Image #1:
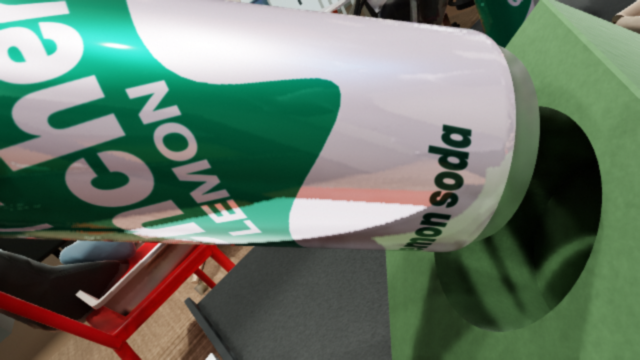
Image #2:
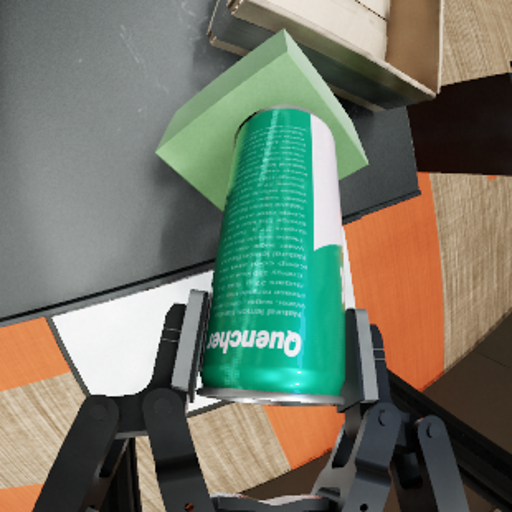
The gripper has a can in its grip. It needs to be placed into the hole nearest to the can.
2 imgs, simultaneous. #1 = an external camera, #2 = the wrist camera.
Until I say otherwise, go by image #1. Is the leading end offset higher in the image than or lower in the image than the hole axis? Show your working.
Leading end at (472, 146), hole at (493, 213)
Gap along the axis ≈ 11.2 mm
Pushed straight in, it lands at (510, 158)
Its miss has a component of 58.4 px up in the image
Scale that way ≈ 3.94 px/mm
Offset = 58.4 / 3.94 = 14.8 mm
Answer: Higher
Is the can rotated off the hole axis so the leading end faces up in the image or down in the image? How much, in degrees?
12° up
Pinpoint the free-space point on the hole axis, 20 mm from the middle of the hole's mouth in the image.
(423, 194)
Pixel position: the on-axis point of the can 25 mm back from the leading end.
(375, 139)
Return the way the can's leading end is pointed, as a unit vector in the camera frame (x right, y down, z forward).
[0.99, 0.06, 0.12]
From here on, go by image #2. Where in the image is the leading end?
(286, 137)
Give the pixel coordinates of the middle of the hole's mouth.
(280, 148)
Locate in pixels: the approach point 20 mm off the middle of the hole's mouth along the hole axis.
(280, 168)
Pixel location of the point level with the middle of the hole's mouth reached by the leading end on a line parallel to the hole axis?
(285, 127)
